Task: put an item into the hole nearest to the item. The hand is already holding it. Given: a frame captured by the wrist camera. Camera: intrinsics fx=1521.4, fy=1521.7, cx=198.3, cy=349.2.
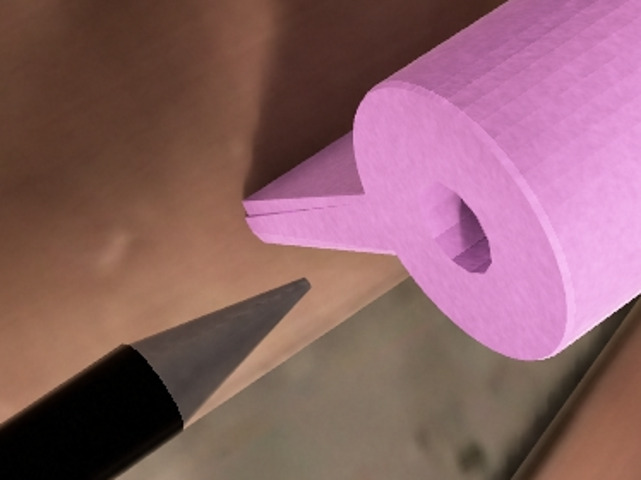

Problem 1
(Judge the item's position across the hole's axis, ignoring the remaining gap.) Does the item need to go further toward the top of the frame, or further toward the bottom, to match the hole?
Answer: Further toward the bottom
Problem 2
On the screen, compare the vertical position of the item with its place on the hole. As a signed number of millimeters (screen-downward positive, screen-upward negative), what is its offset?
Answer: -2.9 mm
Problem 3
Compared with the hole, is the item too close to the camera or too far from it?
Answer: Too close
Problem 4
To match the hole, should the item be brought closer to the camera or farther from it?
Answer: Farther
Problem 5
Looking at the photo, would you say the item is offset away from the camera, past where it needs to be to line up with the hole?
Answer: No
